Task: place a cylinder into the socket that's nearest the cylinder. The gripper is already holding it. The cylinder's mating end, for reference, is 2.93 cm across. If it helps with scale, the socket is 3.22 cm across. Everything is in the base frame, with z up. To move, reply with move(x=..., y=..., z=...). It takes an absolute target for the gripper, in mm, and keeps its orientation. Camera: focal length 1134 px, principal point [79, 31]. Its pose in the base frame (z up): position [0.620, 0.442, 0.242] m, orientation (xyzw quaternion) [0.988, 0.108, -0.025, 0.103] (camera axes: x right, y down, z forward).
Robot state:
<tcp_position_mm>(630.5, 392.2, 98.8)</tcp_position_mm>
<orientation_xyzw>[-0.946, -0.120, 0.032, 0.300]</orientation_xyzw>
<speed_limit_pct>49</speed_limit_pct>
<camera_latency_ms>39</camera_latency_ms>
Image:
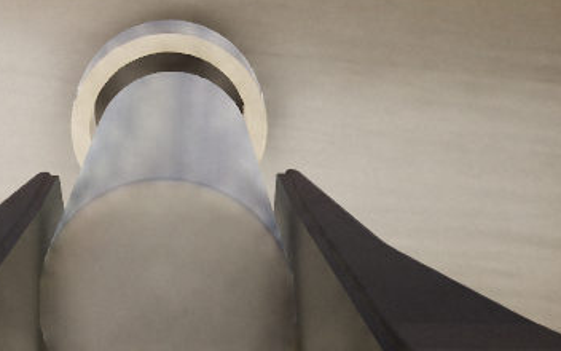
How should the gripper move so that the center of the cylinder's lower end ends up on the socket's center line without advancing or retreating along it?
move(x=630.3, y=390.4, z=98.8)
